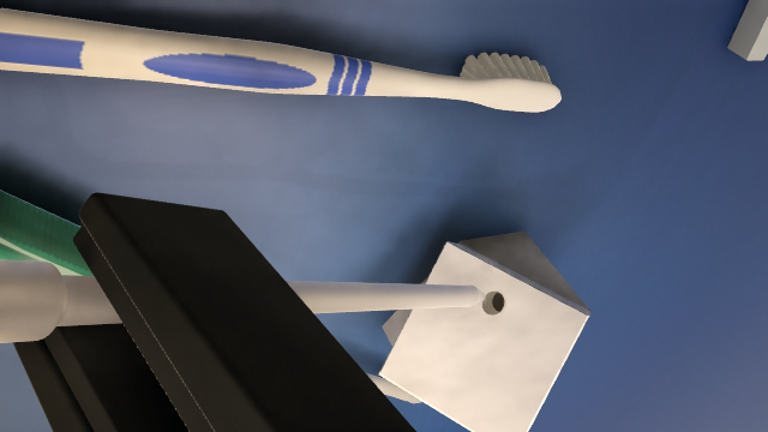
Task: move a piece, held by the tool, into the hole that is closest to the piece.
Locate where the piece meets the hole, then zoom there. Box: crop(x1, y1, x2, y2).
crop(410, 210, 530, 330)
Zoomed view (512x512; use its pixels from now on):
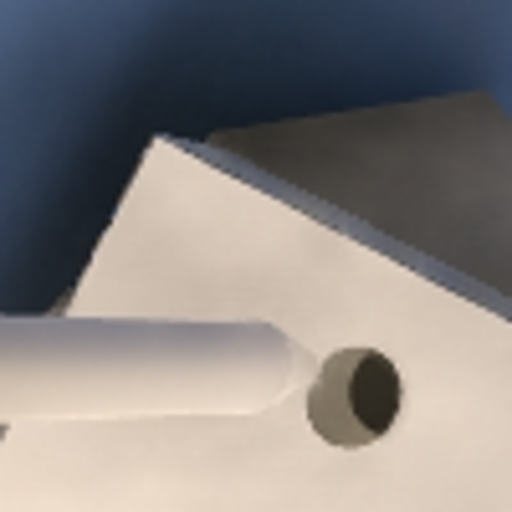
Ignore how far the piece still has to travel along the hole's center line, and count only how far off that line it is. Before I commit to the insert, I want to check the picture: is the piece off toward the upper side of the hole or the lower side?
It's off toward the upper side in the picture.
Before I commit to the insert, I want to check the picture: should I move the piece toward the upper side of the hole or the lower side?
Move it toward the lower side in the picture.
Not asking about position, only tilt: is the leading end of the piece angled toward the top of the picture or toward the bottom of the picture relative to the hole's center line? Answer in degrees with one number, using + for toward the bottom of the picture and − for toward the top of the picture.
1
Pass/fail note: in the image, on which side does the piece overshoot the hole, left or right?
Left
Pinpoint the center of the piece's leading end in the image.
(307, 366)
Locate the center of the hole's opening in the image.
(353, 397)
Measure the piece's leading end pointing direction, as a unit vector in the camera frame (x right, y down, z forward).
[0.50, 0.10, 0.86]
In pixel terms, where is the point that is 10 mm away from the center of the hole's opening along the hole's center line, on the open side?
(330, 402)
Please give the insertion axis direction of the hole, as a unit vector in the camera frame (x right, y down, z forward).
[0.31, 0.09, 0.95]
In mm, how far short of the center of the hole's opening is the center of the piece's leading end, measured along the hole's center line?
Can't tell exactly when looking along the axis: roughly 0 to 18 mm. A side view would help.
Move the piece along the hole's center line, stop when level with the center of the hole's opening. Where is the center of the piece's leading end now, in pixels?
(323, 364)
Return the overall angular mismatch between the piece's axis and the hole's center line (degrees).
12°
